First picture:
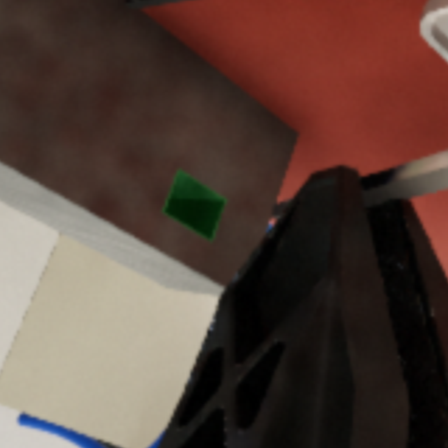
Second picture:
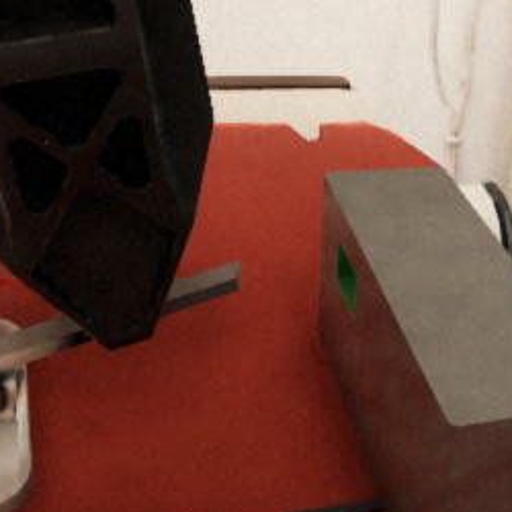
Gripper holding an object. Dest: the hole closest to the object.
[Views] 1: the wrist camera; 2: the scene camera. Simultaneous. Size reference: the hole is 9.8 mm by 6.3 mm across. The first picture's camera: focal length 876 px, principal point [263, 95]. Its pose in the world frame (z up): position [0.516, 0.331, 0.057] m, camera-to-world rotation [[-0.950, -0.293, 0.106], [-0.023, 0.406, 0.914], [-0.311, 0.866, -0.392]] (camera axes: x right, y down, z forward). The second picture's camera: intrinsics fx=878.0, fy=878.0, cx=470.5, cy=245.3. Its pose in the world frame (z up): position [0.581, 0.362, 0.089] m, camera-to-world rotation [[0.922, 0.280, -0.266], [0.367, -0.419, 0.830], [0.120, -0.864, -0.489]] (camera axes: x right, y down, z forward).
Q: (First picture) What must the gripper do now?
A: Tilt the object's back end 13° toward the bottom of the picture and 3° further from the camera, pivoting on its leading end. Turn it 9° clockwise, as seen from its back end. Shift the object 3.9 mm nearer to the camera. Then guide it straight in.
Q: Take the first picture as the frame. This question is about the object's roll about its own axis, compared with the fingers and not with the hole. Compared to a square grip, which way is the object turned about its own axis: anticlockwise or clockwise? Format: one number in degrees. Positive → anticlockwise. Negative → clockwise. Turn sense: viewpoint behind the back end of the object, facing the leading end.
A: +6
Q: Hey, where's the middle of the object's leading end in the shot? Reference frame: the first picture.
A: [279, 218]
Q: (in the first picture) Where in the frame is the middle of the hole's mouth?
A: [195, 205]
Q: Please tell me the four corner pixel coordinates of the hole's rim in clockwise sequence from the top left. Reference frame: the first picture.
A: [180, 171], [224, 200], [210, 239], [164, 211]
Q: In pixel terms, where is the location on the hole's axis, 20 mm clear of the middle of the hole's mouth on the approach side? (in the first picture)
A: [299, 210]
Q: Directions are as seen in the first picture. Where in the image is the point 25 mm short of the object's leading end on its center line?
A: [425, 178]
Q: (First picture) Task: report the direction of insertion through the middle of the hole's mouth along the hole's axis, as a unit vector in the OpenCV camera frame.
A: [-0.72, 0.06, 0.69]
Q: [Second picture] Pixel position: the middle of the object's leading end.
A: [244, 272]
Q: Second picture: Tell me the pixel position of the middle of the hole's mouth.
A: [346, 277]
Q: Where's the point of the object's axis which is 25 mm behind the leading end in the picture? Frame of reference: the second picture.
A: [50, 335]
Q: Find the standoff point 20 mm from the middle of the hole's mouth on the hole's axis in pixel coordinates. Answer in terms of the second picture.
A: [193, 290]
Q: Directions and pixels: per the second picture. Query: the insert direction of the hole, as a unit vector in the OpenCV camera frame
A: [0.93, -0.07, 0.36]
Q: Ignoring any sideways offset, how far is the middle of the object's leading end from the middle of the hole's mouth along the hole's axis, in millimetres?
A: 13.0 mm
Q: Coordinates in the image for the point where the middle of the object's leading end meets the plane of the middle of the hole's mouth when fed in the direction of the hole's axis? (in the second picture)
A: [339, 264]
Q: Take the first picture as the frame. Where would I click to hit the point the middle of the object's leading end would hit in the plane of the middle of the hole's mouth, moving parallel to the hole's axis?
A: [214, 214]
